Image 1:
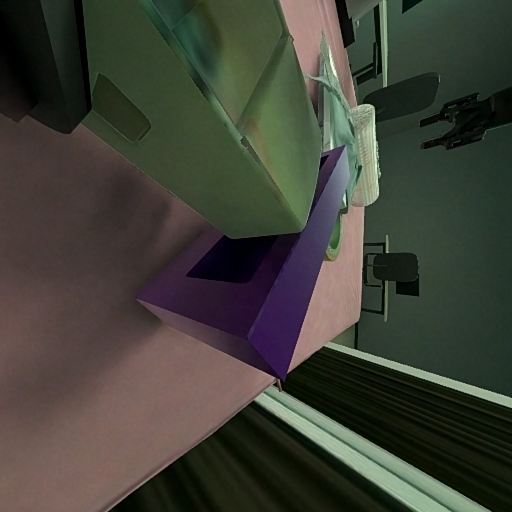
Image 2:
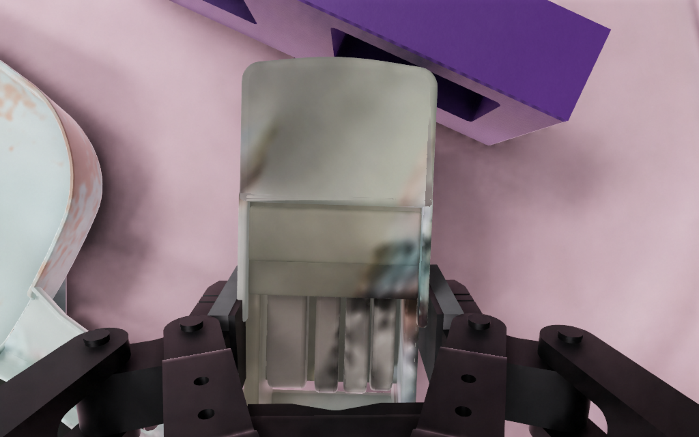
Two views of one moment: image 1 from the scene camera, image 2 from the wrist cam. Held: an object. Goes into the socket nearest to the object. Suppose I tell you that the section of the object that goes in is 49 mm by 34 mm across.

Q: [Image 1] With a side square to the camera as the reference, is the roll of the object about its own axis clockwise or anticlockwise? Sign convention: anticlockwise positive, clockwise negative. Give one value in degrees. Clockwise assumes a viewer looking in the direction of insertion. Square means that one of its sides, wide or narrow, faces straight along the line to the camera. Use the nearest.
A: -36

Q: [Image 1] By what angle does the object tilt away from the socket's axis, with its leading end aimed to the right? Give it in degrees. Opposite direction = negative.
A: 14

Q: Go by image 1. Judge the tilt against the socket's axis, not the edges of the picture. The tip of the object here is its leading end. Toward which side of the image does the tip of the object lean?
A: Right

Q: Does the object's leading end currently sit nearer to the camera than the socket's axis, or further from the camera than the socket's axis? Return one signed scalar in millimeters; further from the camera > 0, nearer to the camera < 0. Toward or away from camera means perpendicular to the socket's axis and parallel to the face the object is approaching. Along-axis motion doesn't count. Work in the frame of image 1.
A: 6.3

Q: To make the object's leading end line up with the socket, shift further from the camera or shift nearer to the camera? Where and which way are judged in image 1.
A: nearer

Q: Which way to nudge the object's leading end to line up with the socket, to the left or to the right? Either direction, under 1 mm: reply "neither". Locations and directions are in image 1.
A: left

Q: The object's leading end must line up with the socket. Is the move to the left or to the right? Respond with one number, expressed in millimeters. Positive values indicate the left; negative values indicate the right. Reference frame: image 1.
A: 22.4

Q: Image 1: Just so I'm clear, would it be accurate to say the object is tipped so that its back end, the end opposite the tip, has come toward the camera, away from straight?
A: Yes

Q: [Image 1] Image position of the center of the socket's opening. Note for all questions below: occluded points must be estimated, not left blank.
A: (244, 238)

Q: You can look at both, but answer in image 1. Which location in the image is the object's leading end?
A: (279, 195)

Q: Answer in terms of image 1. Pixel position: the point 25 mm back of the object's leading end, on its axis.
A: (246, 146)

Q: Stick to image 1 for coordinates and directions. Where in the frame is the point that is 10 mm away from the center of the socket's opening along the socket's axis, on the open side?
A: (234, 219)

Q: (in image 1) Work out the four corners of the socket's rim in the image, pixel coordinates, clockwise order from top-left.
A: (242, 215), (298, 204), (247, 284), (183, 276)

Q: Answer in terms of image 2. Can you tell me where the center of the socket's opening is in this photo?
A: (408, 80)

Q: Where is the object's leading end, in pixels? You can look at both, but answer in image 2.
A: (341, 70)

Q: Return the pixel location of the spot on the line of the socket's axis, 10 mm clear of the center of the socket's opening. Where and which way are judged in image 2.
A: (395, 110)

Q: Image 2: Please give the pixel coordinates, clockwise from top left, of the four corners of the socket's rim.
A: (330, 25), (502, 104), (470, 122), (334, 60)

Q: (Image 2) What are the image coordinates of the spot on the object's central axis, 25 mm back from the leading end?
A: (338, 160)

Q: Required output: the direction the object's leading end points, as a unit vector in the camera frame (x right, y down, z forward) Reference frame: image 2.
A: [0.03, -1.00, -0.07]

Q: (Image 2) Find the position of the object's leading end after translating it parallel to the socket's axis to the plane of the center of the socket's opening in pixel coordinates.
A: (354, 41)

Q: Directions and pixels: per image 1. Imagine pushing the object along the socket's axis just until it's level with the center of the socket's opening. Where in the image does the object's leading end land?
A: (285, 212)
